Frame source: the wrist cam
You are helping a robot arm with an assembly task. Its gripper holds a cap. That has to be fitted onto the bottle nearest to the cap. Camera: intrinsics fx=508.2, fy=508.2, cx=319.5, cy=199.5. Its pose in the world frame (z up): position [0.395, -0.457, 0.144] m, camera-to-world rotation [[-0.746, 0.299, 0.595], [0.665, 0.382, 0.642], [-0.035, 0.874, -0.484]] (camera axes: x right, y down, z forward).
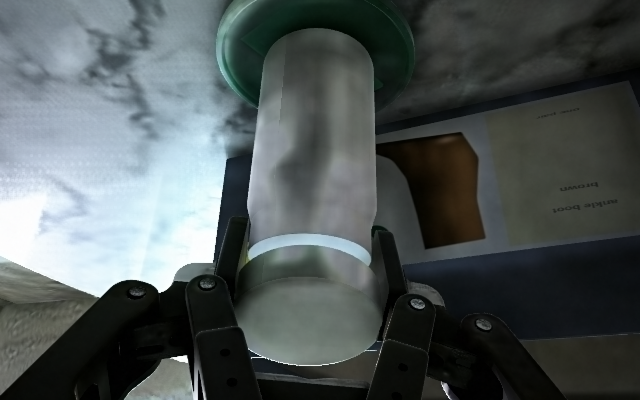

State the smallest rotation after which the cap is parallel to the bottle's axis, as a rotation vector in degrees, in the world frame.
[-13, 13, 0]
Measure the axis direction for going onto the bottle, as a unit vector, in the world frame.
[0.00, 0.00, -1.00]
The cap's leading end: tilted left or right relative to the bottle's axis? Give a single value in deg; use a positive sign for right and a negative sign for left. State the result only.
0
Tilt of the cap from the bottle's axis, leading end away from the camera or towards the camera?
away
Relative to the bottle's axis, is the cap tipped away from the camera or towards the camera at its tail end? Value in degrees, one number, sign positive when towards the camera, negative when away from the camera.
19
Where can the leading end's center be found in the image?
(307, 293)
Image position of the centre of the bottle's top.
(309, 259)
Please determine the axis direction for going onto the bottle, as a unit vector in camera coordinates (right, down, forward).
[0.04, -0.87, 0.48]
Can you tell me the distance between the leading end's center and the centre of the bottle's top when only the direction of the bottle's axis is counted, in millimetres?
12
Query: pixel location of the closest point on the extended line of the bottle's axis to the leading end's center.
(308, 293)
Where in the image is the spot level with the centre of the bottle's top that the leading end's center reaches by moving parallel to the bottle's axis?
(308, 259)
